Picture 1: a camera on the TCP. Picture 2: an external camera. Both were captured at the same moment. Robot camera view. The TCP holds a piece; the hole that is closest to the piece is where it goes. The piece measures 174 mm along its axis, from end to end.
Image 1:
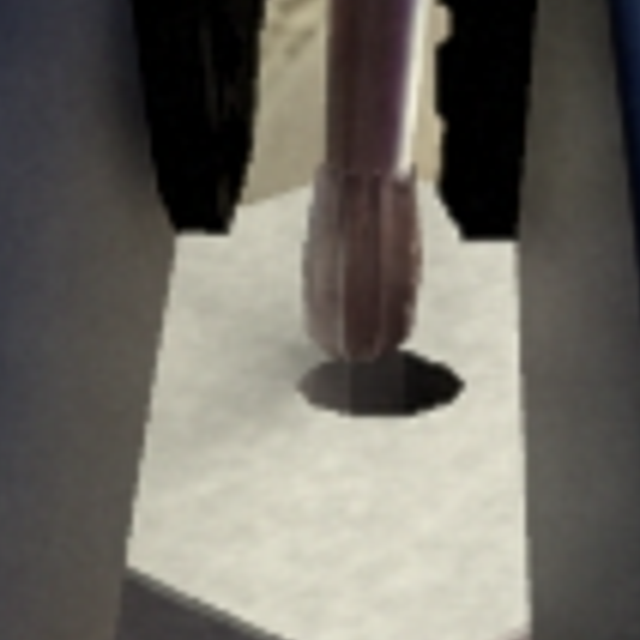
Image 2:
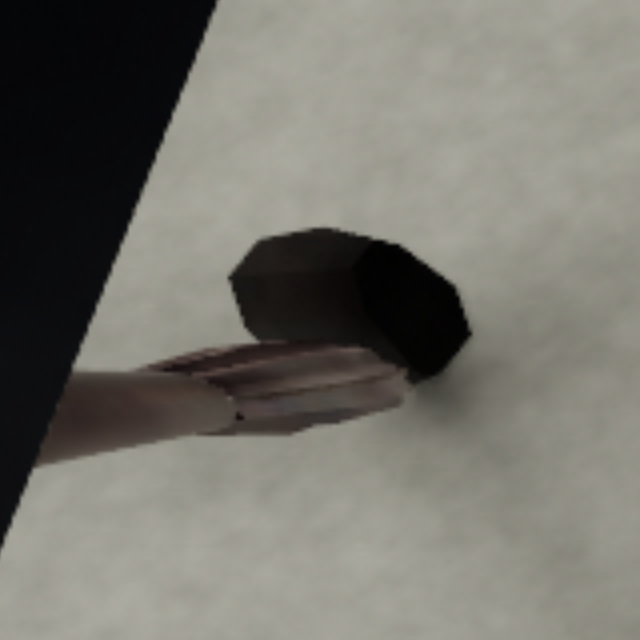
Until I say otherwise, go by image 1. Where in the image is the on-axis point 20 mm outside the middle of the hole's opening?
(383, 167)

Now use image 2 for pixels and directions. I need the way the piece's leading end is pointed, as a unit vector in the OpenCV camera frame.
[0.51, -0.10, 0.86]

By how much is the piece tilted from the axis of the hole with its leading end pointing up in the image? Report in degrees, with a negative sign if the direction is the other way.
3

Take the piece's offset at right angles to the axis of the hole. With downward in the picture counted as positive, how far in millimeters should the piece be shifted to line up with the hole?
-2.5 mm

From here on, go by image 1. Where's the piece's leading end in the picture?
(359, 353)

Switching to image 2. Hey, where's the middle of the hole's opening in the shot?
(347, 314)

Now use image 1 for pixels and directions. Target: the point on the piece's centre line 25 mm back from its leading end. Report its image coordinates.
(361, 61)

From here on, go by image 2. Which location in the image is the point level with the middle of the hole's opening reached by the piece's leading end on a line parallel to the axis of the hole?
(368, 369)

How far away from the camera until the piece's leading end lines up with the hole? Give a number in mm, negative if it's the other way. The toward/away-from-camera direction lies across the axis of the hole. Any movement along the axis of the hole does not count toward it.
0.8

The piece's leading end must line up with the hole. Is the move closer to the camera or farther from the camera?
farther

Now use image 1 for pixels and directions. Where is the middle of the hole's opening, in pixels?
(380, 382)

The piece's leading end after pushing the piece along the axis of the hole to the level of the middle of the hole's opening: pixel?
(359, 362)

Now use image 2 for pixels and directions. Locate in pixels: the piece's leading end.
(359, 370)

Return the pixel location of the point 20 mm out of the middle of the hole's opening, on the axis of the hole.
(151, 330)

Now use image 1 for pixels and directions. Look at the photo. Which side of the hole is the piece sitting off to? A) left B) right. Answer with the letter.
A

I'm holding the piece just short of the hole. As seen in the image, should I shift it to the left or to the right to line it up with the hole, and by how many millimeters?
To the right, 1.5 mm
